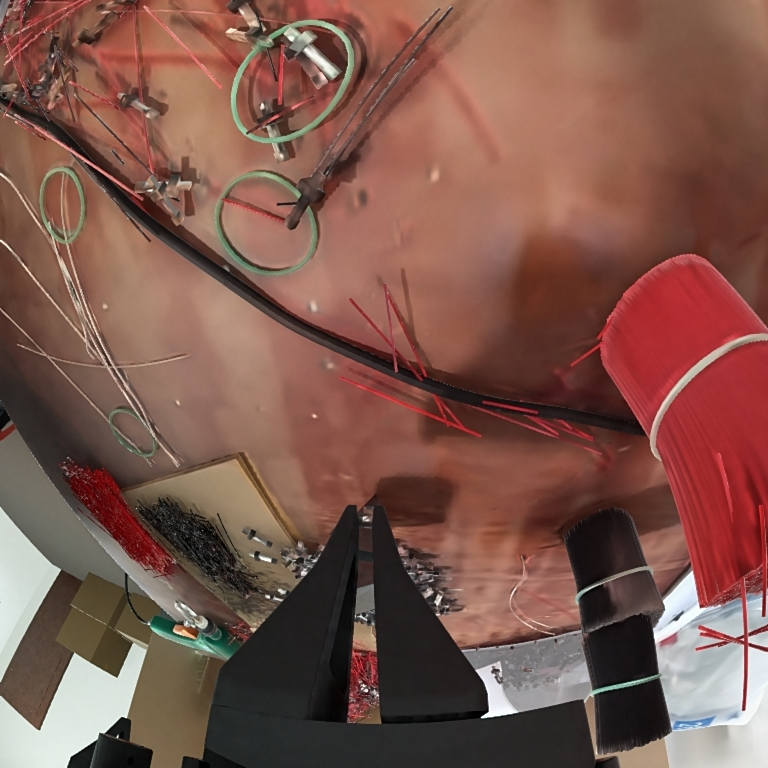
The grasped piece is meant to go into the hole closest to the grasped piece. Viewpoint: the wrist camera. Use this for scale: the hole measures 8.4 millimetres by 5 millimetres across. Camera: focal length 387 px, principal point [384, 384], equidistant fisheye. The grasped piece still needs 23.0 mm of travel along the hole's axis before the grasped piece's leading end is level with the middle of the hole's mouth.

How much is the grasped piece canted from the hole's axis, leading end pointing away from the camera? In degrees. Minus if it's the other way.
18
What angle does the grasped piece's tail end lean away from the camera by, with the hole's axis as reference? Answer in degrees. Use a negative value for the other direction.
-18
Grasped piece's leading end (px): [365, 526]
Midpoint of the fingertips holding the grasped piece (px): [366, 515]
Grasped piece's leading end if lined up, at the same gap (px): [366, 525]
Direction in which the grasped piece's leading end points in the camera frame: [-0.09, 0.60, 0.80]
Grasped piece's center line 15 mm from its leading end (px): [368, 514]
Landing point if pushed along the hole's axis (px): [362, 555]
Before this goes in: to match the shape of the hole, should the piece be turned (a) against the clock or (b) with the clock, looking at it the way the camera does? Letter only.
b
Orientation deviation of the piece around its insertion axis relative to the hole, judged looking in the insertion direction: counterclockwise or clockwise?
counterclockwise
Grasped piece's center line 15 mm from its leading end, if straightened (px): [368, 502]
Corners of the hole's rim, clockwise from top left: [354, 548], [373, 552], [371, 562], [351, 558]
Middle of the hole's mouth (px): [362, 555]
